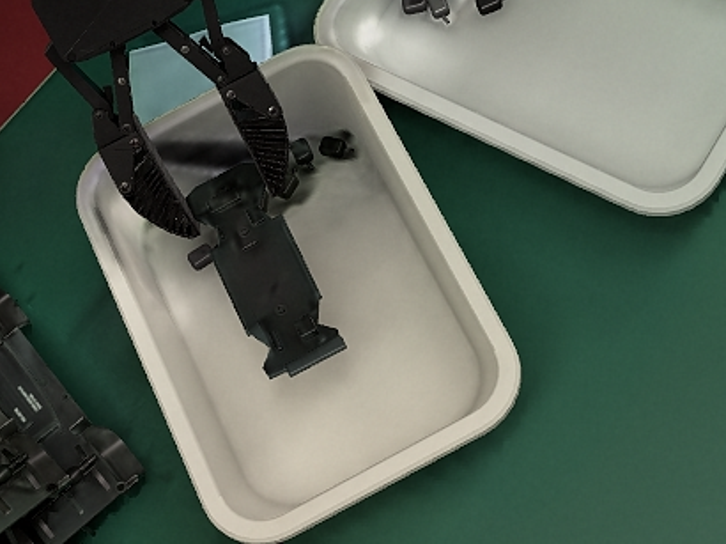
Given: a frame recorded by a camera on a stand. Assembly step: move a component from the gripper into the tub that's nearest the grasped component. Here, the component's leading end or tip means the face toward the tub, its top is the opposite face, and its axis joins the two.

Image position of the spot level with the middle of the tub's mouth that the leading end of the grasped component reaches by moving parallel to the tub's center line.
(267, 276)

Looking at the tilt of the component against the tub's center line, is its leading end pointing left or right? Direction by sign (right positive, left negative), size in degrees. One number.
0.1

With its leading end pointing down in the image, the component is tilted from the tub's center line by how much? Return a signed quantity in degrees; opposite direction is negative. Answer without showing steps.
0.5

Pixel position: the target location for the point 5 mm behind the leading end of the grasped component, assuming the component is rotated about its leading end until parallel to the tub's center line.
(260, 266)

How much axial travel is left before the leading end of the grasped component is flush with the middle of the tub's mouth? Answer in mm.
8.9 mm

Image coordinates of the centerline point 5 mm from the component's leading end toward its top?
(260, 266)

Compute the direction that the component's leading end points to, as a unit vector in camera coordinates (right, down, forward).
[0.19, 0.43, 0.88]

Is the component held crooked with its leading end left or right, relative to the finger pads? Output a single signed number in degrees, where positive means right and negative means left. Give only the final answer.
-0.1

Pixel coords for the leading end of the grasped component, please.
(263, 270)
